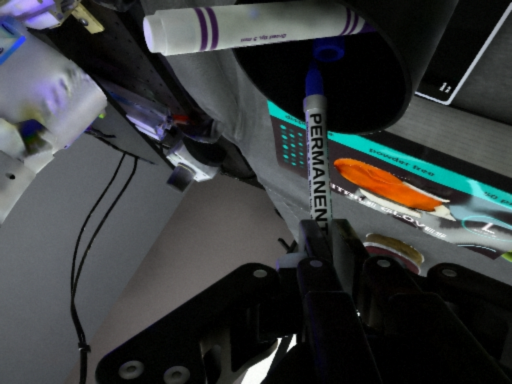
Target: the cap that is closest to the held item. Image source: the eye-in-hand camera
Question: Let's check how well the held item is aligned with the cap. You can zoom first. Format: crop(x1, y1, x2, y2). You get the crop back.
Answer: crop(270, 30, 370, 130)
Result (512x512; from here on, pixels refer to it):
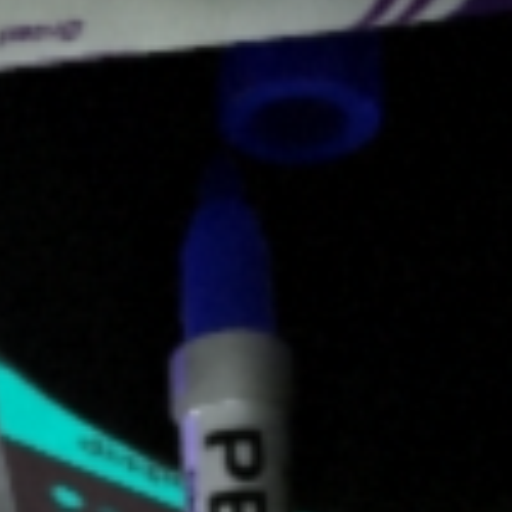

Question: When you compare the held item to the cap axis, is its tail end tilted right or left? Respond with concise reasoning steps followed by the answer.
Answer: Leading end at x=219, y=154
30 mm back along its center line: x=234, y=427
If it were straight, that would be at x=203, y=442
The difference has a component of 30.4 px right
At about 10.6 px/mm, that's 30.4 / 10.6 = 2.9 mm
Its tail end leans asin(2.9 / 30) = 6° that way, so its leading end points left
Answer: Right

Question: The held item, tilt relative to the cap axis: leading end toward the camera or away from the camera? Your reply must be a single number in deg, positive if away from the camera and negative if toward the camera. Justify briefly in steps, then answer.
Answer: If it were straight, the held item would be seen about 61° from end-on
It's seen about 55° from end-on
Its tail end leans 61 - 55 = 6° toward the camera, so its leading end points away from the camera
Answer: 6

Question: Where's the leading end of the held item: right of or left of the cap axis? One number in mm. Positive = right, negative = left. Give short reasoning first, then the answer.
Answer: Leading end at x=219, y=154, cap at x=297, y=124
Gap along the axis ≈ 3.3 mm
Pushed straight in, it lands at x=221, y=123
Its miss has a component of 76.3 px left
Scale that way ≈ 10.24 px/mm
Offset = 76.3 / 10.24 = 7.5 mm
Answer: -7.5

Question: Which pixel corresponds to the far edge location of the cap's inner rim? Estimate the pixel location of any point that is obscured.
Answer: x=295, y=149

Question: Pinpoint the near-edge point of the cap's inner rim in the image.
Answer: x=299, y=98

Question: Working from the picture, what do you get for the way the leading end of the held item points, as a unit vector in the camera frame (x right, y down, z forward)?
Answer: [0.00, -0.96, 0.29]

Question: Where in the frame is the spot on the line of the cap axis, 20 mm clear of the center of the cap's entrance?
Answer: x=288, y=314
